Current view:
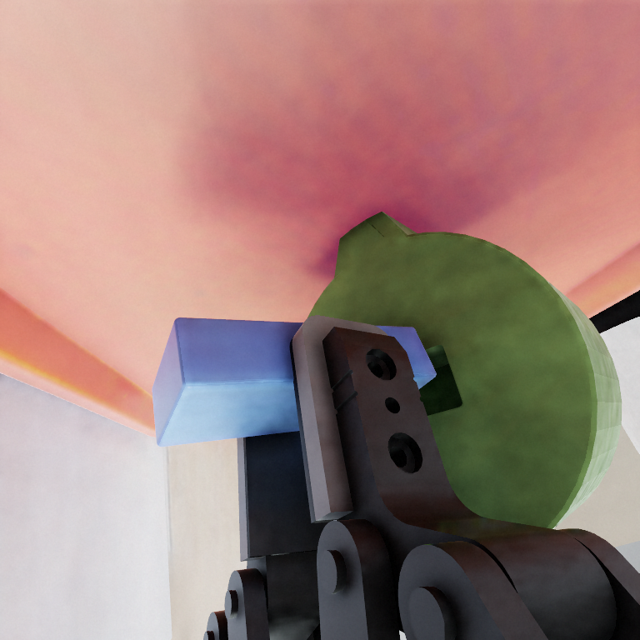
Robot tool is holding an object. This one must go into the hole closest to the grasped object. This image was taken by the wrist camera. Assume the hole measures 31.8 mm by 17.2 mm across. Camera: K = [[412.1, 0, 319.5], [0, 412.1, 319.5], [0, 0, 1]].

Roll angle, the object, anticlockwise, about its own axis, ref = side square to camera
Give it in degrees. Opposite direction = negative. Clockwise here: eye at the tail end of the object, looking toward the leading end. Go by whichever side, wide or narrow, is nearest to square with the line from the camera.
26
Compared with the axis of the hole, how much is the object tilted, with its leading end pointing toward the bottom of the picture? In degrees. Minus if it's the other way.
-6
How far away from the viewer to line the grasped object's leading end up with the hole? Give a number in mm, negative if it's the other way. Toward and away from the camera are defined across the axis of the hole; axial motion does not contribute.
0.2
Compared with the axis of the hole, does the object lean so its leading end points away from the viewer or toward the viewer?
toward
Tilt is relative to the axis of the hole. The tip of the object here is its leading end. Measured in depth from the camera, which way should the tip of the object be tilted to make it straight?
Away from the camera
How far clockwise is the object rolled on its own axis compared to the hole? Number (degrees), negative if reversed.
-11
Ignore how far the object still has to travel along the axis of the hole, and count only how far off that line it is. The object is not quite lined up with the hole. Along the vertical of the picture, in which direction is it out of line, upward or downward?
Upward
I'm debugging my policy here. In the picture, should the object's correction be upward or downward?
Downward
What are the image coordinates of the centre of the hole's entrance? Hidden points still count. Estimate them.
(402,390)
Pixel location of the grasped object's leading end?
(395,376)
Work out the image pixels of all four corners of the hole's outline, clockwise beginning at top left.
(353,377), (443,342), (463,405), (365,432)
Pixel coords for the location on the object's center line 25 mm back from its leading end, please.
(317,380)
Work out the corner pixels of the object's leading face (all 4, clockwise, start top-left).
(359,377), (416,324), (440,375), (375,423)
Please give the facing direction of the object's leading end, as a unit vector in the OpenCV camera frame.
[0.86, 0.04, 0.52]
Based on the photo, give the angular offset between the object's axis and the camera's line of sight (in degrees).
49
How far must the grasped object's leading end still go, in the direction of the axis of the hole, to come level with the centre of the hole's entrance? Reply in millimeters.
4.6 mm
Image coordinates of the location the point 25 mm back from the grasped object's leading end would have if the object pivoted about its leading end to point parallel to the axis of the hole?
(338,371)
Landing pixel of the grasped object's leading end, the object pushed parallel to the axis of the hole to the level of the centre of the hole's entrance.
(403,377)
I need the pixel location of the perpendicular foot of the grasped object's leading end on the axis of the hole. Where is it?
(394,389)
